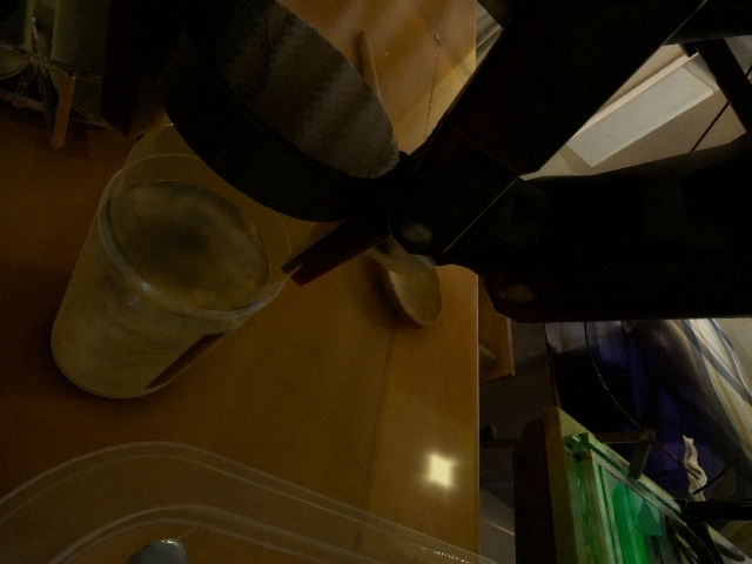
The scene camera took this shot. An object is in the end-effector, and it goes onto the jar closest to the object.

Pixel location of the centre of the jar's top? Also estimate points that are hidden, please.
(232, 201)
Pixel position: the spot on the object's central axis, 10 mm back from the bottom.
(304, 91)
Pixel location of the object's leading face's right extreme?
(361, 199)
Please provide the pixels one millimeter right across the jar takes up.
5.2
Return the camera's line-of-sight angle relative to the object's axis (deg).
59
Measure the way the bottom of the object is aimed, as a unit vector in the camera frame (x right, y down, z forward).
[-0.65, 0.47, 0.59]
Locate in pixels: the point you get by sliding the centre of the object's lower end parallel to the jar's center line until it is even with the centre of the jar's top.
(244, 175)
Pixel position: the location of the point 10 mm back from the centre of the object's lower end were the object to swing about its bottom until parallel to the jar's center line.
(303, 92)
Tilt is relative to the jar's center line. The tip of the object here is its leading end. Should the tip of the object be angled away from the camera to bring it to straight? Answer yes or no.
yes
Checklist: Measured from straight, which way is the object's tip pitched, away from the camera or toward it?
The tip is pitched 4° toward the camera.
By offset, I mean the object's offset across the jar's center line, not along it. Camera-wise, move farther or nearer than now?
Nearer
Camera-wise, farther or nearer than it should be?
Farther
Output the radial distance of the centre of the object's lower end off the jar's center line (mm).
8.8
